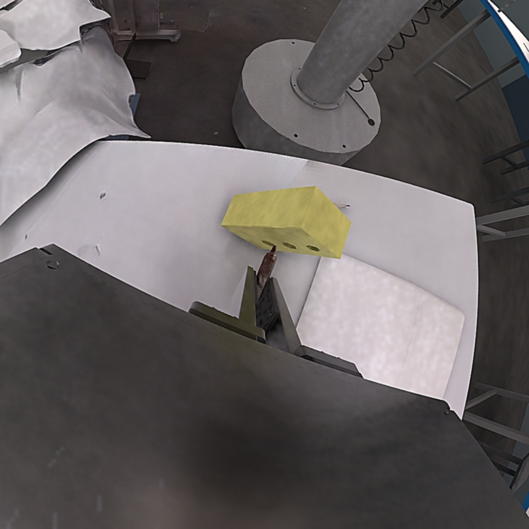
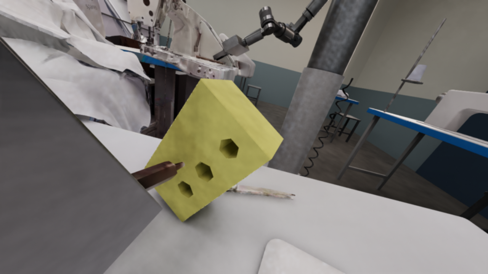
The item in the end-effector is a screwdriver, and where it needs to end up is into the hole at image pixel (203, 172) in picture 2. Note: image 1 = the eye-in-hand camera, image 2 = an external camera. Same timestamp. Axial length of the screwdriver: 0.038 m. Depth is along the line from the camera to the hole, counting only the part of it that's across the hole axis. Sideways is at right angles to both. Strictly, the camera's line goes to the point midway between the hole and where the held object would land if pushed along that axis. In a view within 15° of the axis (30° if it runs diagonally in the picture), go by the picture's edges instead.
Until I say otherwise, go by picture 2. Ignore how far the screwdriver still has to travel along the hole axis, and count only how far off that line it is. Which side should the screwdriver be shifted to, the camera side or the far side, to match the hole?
The camera side, 3.8 mm.
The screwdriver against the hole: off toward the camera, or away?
away
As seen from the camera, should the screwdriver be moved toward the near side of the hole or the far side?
near
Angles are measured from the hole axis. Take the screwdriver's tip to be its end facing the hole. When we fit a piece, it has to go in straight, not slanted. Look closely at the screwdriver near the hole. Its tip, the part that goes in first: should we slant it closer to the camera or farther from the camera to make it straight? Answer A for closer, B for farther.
A
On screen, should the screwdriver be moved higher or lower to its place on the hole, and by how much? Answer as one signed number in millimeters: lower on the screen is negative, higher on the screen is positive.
-8.9 mm
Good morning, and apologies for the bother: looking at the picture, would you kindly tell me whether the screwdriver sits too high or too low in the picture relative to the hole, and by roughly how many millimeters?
Too high, by 8.9 mm
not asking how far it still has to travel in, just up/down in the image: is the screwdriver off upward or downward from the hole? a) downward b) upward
b
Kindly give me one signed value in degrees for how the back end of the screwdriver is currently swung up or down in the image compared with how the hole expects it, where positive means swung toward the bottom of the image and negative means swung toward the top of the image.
-6°
